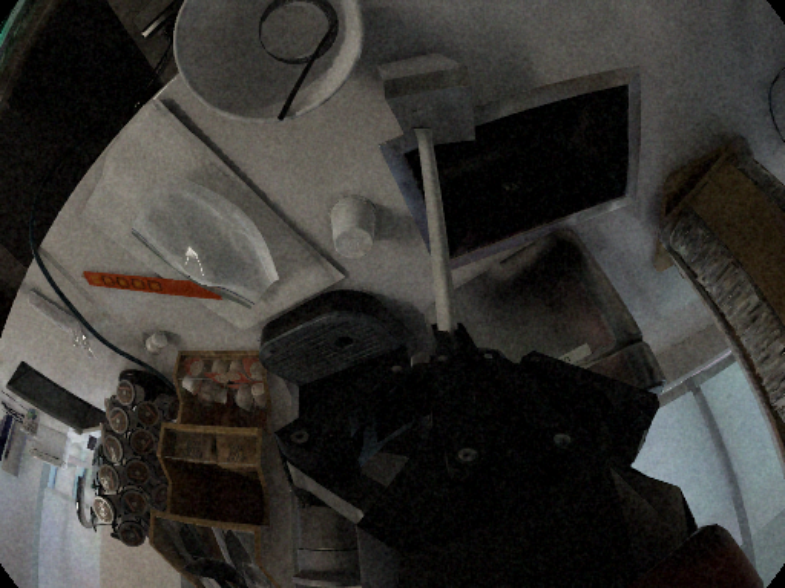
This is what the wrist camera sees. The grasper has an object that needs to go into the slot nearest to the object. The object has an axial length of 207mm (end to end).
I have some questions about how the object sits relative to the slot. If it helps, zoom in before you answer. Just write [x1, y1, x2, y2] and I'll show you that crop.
[350, 60, 510, 220]
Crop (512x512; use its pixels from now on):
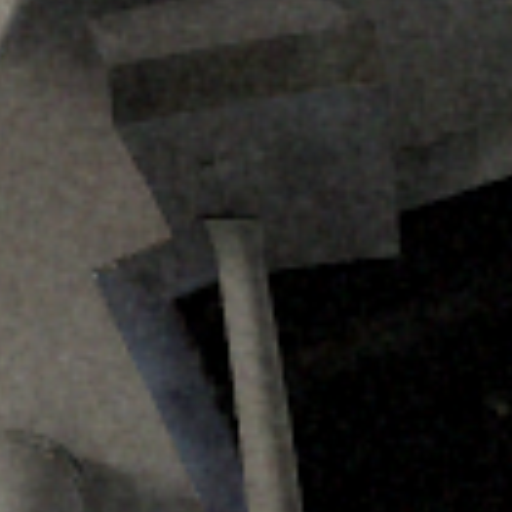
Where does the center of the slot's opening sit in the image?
(227, 217)
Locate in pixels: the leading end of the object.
(234, 219)
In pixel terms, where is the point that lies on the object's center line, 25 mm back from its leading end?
(246, 295)
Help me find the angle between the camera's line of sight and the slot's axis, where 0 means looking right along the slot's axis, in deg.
61.1°
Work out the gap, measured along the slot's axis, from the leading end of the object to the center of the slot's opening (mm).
2 mm
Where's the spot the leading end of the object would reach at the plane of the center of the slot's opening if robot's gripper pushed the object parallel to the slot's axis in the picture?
(233, 210)
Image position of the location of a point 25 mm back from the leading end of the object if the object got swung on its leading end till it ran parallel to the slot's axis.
(246, 318)
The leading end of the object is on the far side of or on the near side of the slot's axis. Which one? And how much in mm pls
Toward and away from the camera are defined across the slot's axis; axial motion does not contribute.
Hard to tell from this view: probably between 11 mm to the near side and 1 mm to the near side. A closer look or another angle would help.
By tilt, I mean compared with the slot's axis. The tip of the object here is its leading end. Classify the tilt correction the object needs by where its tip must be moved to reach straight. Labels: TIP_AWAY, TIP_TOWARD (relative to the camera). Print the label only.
TIP_TOWARD
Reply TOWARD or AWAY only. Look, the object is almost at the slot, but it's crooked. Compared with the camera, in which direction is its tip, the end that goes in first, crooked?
AWAY
